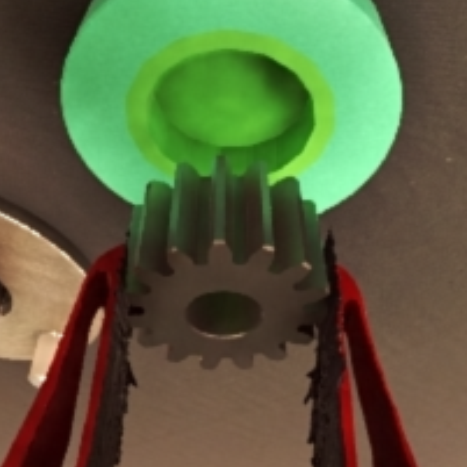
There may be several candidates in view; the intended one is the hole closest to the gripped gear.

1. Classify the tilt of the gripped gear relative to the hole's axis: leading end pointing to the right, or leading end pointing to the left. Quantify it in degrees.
Left, 2°
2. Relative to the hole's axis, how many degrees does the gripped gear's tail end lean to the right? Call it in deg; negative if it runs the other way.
2
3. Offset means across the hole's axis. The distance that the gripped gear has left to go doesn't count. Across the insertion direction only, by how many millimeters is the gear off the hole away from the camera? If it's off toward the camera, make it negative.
+2 mm
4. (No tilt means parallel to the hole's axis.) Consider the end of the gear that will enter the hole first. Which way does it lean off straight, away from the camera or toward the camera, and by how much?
Away from the camera, 5°
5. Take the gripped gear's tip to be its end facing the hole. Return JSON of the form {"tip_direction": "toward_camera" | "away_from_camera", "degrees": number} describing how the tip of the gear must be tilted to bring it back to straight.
{"tip_direction": "toward_camera", "degrees": 5}
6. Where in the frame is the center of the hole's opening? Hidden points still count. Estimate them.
(230, 120)
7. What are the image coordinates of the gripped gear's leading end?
(224, 227)
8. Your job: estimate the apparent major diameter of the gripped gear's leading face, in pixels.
184 px
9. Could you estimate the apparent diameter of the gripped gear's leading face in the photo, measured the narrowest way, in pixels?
132 px
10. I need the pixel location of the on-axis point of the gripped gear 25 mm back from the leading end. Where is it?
(223, 314)
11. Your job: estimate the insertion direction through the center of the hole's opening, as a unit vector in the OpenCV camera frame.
[0.08, -0.62, 0.78]
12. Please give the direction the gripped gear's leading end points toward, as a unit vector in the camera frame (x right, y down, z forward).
[0.05, -0.54, 0.84]
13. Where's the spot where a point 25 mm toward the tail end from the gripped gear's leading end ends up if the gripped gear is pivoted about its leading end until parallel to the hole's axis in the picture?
(219, 321)
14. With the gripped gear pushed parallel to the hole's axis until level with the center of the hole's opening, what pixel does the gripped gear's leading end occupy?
(230, 126)
